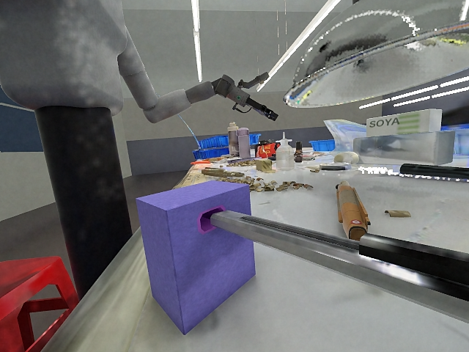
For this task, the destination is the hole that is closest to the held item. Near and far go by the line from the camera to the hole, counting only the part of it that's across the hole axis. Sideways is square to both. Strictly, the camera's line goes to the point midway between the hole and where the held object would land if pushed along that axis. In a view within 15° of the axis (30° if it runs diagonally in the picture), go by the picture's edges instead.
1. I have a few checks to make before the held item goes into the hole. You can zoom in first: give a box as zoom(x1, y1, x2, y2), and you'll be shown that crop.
zoom(180, 160, 290, 270)
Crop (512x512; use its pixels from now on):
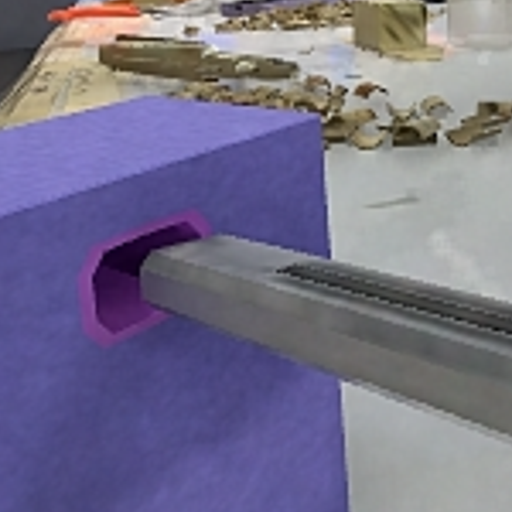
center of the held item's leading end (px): [188, 270]
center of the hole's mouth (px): [151, 274]
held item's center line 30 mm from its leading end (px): [471, 356]
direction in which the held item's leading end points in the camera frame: [-0.64, -0.01, 0.77]
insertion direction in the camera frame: [-0.71, -0.05, 0.70]
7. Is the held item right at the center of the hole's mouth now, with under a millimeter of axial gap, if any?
no
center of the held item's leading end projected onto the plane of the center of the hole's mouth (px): [149, 257]
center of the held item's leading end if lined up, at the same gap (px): [190, 287]
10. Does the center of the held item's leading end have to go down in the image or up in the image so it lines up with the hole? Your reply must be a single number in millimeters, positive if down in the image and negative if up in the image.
1.4
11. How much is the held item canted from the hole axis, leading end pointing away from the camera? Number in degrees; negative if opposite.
6
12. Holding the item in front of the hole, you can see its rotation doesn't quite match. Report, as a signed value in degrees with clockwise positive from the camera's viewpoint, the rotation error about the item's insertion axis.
+5 degrees
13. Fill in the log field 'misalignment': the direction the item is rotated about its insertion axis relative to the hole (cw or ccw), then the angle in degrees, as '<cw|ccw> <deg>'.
cw 5
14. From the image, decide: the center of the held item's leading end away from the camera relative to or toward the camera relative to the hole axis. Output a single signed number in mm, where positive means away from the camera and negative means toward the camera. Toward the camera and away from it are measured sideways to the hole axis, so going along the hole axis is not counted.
-0.8
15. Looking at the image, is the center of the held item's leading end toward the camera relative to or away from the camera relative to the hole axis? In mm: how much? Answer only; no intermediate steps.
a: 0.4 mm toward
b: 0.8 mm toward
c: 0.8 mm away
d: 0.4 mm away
b
